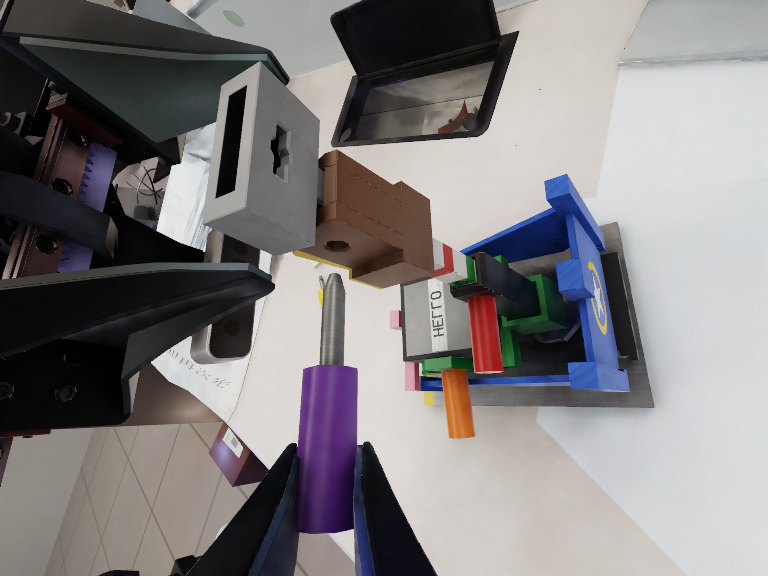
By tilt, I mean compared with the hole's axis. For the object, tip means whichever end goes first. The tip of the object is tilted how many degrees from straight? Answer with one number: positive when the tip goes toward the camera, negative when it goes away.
-6°

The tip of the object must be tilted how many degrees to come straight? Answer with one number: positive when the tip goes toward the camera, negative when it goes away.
+6°

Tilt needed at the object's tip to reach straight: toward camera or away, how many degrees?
Toward, 6°

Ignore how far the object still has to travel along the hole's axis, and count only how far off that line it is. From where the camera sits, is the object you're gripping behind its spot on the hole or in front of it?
In front

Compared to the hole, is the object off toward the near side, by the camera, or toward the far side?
Toward the near side, 3.0 mm.
